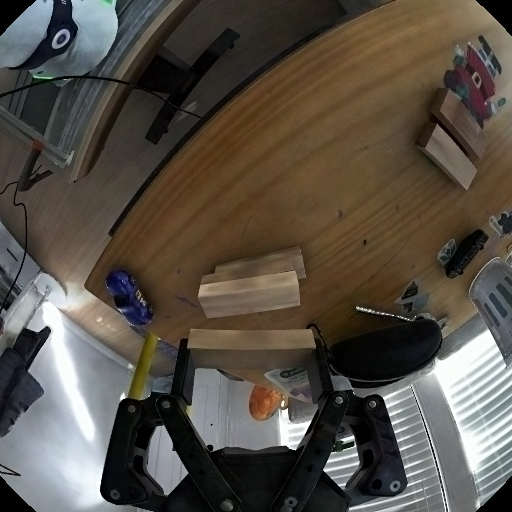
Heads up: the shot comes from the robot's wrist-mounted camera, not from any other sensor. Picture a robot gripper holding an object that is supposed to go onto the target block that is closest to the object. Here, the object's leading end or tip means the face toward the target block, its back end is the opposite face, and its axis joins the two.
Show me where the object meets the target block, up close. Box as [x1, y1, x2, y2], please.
[130, 240, 330, 440]
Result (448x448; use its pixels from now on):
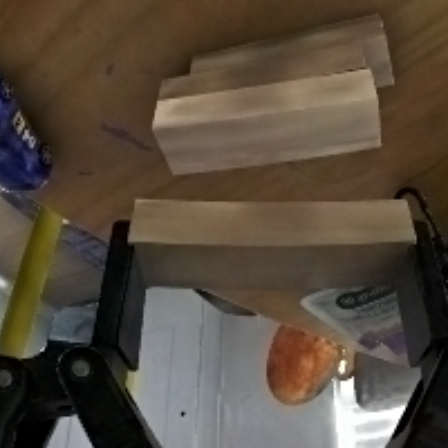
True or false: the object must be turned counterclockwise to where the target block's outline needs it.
True
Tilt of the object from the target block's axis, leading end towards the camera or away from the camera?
Away
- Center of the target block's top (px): [268, 140]
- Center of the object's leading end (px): [271, 227]
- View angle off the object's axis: 54°
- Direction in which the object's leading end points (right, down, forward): [-0.04, -0.55, 0.83]
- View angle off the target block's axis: 47°
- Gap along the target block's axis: 35.4 mm
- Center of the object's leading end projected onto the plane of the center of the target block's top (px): [268, 139]
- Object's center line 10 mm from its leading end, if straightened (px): [271, 256]
